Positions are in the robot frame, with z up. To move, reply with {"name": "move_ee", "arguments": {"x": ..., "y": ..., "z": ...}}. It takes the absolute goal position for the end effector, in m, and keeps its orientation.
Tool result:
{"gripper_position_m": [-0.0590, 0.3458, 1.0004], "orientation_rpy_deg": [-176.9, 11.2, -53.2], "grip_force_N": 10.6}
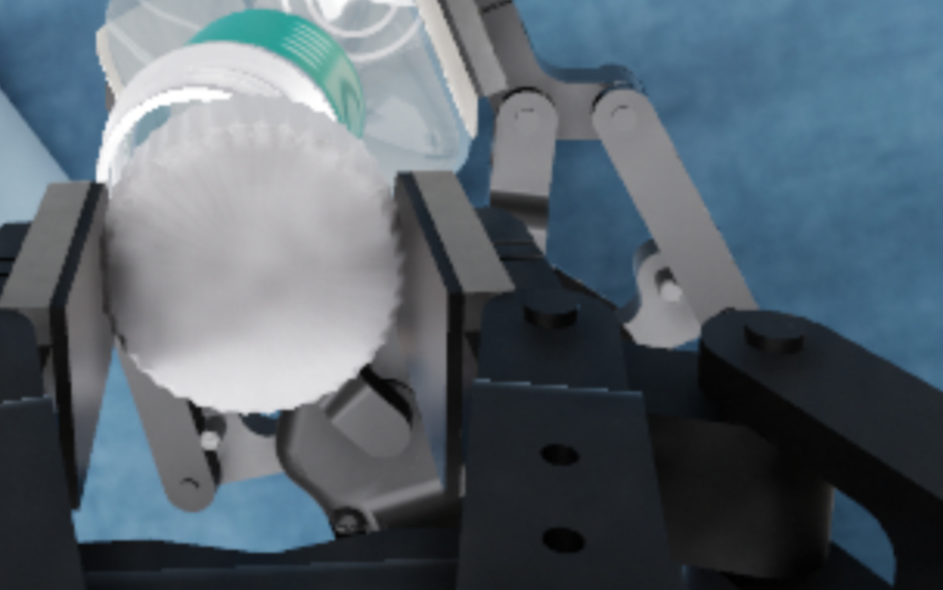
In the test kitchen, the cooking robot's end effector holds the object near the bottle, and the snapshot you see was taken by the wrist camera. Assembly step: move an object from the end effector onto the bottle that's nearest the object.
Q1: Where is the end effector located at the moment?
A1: [-0.0590, 0.3458, 1.0004]

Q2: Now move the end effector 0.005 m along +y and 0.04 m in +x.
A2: {"name": "move_ee", "arguments": {"x": -0.0190, "y": 0.3508, "z": 1.0004}}

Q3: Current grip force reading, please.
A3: 10.6 N
